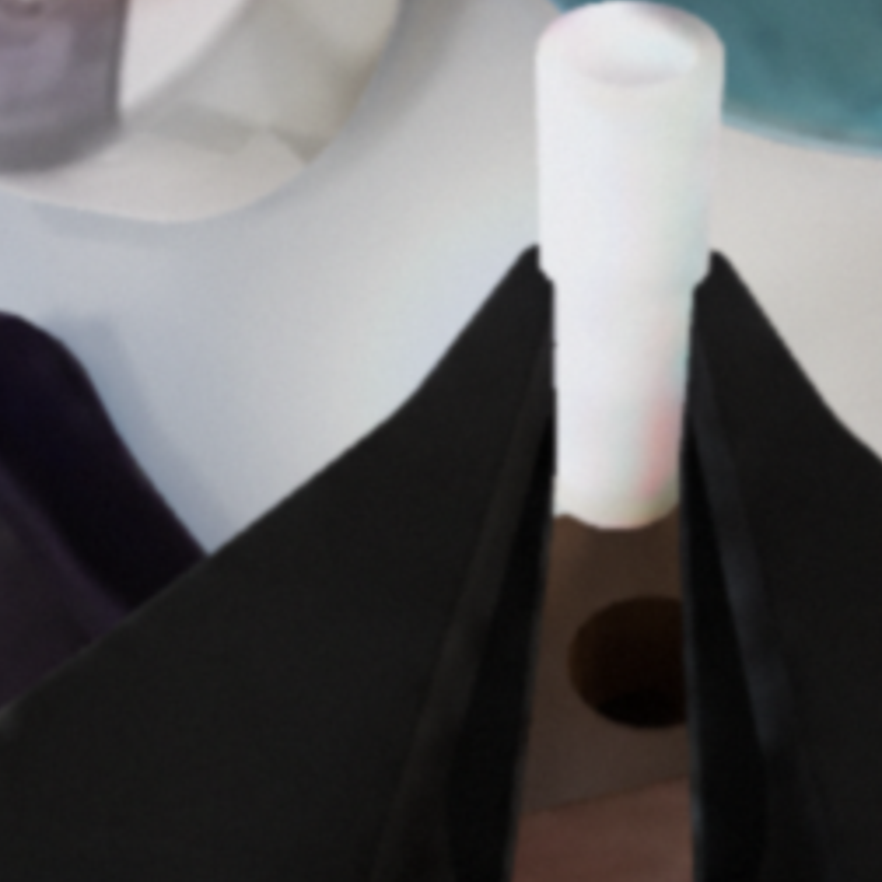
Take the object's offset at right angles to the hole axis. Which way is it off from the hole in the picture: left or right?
Left
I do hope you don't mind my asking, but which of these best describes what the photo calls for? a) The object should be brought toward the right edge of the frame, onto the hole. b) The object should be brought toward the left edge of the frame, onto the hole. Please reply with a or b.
a
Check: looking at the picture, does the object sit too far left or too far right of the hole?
Too far left
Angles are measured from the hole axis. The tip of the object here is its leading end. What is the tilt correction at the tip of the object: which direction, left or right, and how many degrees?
Right, 2°
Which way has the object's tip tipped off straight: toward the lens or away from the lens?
Away from the lens, by 5°.
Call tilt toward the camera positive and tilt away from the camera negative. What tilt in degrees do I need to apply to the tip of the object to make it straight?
+5°
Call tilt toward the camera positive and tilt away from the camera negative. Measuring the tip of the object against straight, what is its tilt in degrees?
-5°
